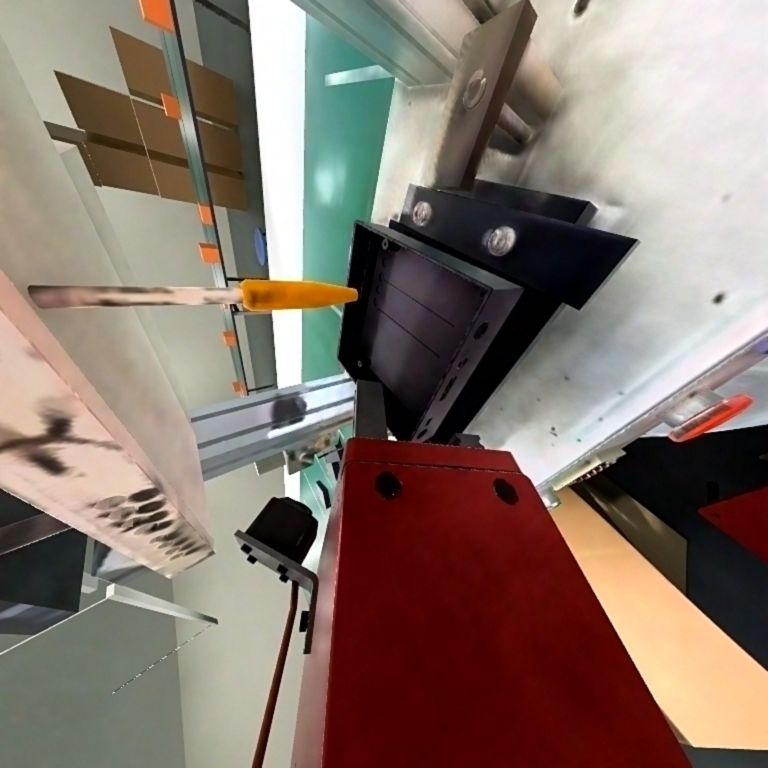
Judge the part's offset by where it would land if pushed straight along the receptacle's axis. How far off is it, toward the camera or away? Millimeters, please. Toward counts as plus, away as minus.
+7 mm
